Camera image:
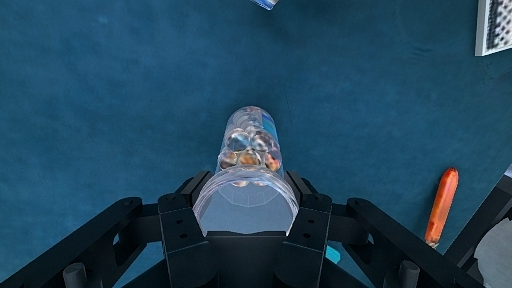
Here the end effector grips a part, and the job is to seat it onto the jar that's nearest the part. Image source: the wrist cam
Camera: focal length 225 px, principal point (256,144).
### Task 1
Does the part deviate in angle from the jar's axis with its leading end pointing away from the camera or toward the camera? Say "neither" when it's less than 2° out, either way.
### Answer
Away
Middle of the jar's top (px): (249,178)
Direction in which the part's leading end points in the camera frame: [-0.05, -0.23, 0.97]
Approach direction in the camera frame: [-0.04, -0.37, 0.93]
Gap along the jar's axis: 0.0342 m
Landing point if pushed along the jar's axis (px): (246,179)
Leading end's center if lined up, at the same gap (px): (250,210)
